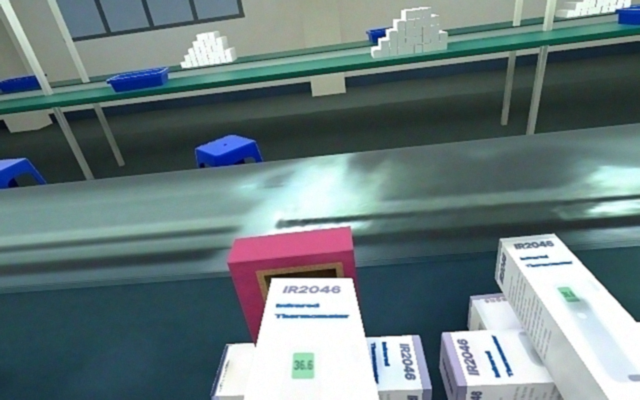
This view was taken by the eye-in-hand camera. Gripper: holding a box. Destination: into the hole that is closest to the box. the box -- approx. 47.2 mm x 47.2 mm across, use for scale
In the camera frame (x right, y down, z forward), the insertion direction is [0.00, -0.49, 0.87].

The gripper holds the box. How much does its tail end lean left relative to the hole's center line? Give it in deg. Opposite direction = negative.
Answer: -0.7
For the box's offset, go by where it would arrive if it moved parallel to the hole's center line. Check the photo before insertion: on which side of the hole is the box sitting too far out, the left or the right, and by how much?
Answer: The right, 4.7 mm
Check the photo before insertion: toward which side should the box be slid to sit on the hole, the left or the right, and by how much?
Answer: The left, 4.7 mm
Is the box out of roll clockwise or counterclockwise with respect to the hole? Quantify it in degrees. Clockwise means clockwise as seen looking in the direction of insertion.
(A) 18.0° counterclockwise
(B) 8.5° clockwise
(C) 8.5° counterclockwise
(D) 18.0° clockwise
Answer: B
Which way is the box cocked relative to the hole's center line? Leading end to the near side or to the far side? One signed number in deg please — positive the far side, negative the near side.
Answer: 14.0
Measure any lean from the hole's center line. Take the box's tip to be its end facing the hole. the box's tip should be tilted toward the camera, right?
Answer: yes
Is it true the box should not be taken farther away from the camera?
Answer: No
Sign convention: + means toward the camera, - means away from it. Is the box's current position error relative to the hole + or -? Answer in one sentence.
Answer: The error is +.
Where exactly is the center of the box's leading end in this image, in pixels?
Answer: [311, 312]
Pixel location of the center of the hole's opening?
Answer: [305, 298]
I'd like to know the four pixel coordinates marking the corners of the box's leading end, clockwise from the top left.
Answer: [272, 277], [351, 277], [349, 345], [273, 346]
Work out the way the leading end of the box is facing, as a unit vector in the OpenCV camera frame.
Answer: [-0.02, -0.26, 0.96]
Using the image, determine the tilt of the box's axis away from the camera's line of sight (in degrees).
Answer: 32.6°
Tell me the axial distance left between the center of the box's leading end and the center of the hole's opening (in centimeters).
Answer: 2.54 cm
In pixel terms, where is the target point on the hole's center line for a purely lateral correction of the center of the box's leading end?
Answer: [303, 328]
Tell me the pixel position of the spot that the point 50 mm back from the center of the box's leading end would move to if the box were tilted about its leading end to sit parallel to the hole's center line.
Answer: [309, 390]
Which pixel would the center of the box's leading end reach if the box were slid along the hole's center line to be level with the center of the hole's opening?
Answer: [312, 283]
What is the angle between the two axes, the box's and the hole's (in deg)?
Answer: 14.0°
